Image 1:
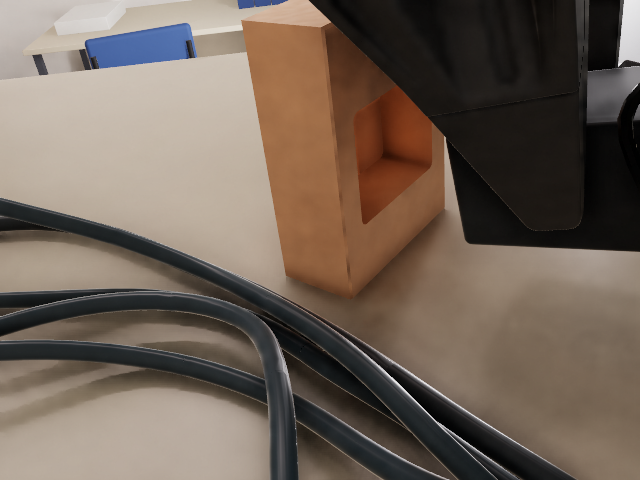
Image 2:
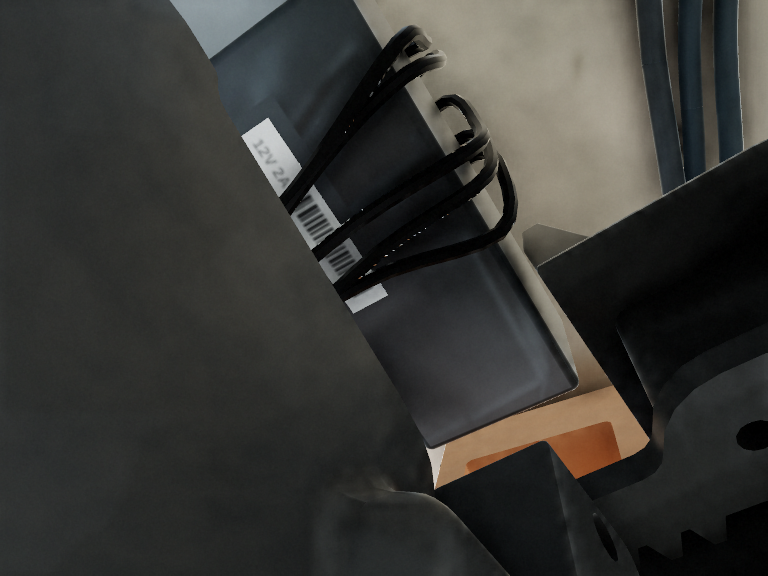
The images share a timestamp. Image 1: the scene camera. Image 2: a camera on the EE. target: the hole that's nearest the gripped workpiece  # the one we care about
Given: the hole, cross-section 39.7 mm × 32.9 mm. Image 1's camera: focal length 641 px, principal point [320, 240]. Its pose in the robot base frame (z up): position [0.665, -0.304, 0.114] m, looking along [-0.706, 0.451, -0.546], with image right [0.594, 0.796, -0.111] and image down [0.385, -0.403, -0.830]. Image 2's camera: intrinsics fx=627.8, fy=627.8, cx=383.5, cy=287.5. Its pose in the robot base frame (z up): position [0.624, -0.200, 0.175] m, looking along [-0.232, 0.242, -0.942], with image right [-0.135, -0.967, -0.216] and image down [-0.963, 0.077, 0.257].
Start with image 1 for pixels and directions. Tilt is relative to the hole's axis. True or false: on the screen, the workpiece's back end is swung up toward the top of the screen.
True
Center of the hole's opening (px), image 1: [397, 143]
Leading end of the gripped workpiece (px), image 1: [478, 160]
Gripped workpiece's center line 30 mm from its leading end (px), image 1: [602, 156]
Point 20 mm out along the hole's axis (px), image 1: [463, 156]
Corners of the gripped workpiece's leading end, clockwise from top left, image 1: [492, 79], [507, 179], [463, 246], [441, 135]
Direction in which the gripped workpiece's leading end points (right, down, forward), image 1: [-0.83, -0.04, 0.56]
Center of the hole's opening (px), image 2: [536, 474]
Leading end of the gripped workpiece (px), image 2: [499, 385]
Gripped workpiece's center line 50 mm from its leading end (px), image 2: [385, 207]
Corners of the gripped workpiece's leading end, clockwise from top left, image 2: [434, 381], [563, 321], [583, 389], [428, 455]
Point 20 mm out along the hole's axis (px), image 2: [505, 401]
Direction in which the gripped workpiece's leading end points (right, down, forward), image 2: [0.54, 0.79, 0.29]
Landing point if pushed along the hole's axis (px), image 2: [537, 474]
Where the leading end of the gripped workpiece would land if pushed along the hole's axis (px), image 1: [396, 144]
